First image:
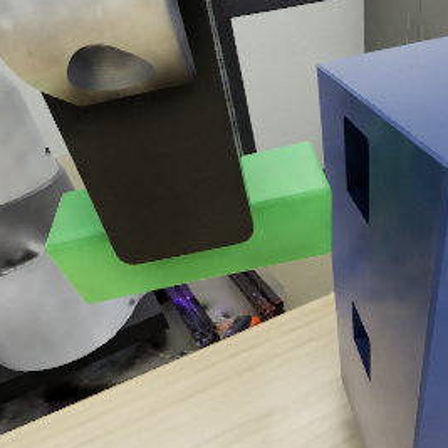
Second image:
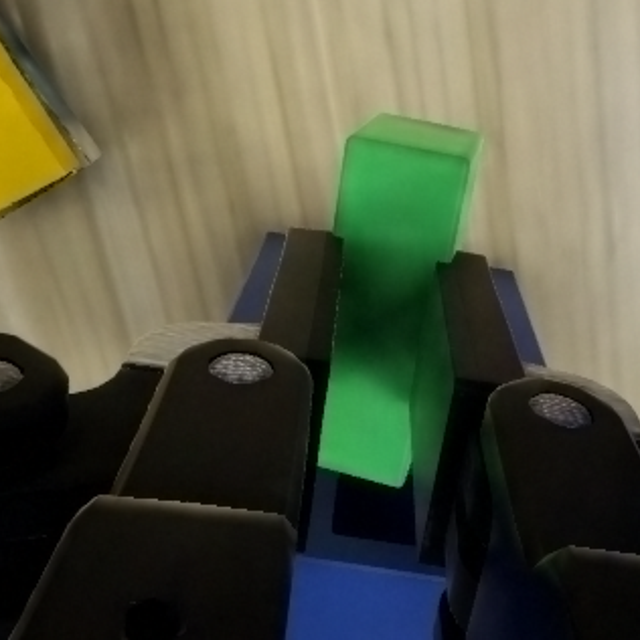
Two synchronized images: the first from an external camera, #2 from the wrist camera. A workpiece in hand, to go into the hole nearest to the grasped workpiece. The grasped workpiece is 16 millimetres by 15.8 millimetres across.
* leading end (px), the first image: (322, 197)
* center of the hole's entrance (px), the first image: (356, 168)
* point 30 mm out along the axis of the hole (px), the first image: (206, 198)
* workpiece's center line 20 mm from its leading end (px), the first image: (218, 218)
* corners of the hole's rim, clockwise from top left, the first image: (343, 113), (368, 139), (369, 226), (346, 190)
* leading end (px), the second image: (361, 448)
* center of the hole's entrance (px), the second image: (390, 504)
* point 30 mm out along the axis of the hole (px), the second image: (426, 329)
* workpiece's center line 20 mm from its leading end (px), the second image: (382, 330)
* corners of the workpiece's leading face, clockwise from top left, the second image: (327, 409), (422, 435), (401, 493), (294, 462)
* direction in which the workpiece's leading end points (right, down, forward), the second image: [-0.16, 0.93, 0.33]
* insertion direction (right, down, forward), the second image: [-0.16, 0.93, 0.34]
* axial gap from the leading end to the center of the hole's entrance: 8.0 mm
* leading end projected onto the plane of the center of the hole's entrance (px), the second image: (353, 491)
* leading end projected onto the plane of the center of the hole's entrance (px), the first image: (364, 189)

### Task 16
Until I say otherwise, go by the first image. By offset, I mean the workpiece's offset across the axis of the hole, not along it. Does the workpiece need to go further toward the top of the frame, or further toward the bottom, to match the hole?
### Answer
Further toward the top

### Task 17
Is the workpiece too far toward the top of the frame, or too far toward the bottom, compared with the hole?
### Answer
Too far toward the bottom

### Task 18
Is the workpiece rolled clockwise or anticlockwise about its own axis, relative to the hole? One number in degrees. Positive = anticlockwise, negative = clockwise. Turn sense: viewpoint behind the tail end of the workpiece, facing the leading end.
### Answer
-12.6

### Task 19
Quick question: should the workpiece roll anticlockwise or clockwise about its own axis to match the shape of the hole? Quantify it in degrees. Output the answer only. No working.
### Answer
anticlockwise, 12.6°

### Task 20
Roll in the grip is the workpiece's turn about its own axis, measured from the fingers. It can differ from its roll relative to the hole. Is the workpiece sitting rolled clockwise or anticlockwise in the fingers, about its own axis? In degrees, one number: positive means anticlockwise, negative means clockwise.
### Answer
-14.1

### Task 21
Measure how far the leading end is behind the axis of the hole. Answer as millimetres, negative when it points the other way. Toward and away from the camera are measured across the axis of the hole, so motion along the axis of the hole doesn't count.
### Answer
-4.4

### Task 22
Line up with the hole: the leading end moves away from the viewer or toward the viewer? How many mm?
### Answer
away, 4.4 mm

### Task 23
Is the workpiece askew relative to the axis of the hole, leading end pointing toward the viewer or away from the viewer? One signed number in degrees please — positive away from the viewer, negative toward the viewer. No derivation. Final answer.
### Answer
0.2

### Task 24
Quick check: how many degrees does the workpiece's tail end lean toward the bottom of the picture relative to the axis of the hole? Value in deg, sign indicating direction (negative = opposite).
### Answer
0.3

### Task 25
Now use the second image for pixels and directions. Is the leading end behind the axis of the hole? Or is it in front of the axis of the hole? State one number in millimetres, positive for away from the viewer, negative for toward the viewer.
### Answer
1.2
